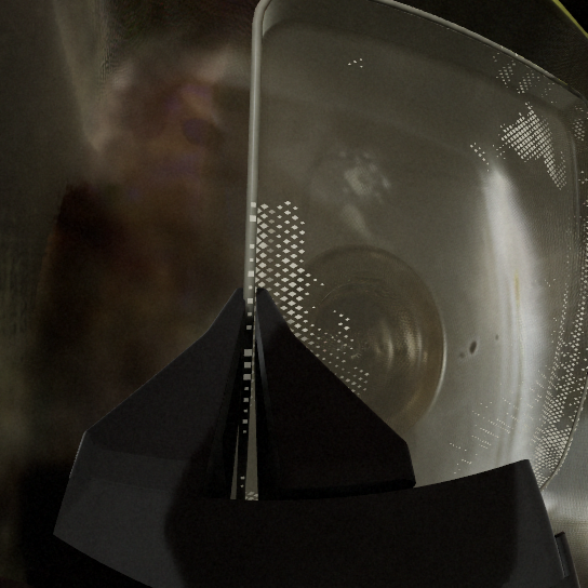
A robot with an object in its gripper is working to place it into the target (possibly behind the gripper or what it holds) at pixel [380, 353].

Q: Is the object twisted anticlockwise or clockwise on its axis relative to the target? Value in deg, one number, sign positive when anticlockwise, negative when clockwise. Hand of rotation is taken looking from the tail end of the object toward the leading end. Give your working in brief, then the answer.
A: Across its leading end, its midline runs from (422, 517) to (465, 72)
Matched to the target, that would run from (405, 522) to (481, 79)
So it's rolled about 6° anticlockwise
Final answer: +6

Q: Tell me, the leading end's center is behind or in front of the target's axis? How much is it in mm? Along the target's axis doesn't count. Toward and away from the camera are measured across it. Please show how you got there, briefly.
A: Leading end at (470, 320), target at (380, 353)
Gap along the axis ≈ 49.5 mm
Pushed straight in, it lands at (407, 330)
Its miss has a component of 28.5 px away from the viewer
Scale that way ≈ 1.34 px/mm
Offset = 28.5 / 1.34 = 21.3 mm
Final answer: behind, 21.3 mm

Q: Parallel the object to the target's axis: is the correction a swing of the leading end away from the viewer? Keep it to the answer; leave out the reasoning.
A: no

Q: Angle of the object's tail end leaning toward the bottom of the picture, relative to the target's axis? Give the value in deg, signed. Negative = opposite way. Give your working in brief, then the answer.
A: Leading end at (470, 320)
20 mm back along its center line: (500, 328)
If it were straight, that would be at (503, 313)
The difference has a component of 14.4 px toward the bottom of the picture
At about 2.26 px/mm, that's 14.4 / 2.26 = 6.4 mm
Its tail end leans asin(6.4 / 20) = 19° that way, so its leading end points toward the top of the picture
Final answer: +19

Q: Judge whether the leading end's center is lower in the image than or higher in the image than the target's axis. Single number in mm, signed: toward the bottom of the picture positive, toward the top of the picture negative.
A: -11.5

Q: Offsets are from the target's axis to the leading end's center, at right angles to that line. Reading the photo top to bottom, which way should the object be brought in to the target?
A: Toward the bottom

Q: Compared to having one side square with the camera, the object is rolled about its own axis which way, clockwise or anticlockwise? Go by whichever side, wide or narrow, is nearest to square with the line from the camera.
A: anticlockwise

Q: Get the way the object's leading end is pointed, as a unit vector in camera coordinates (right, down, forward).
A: [-0.16, -0.02, 0.99]
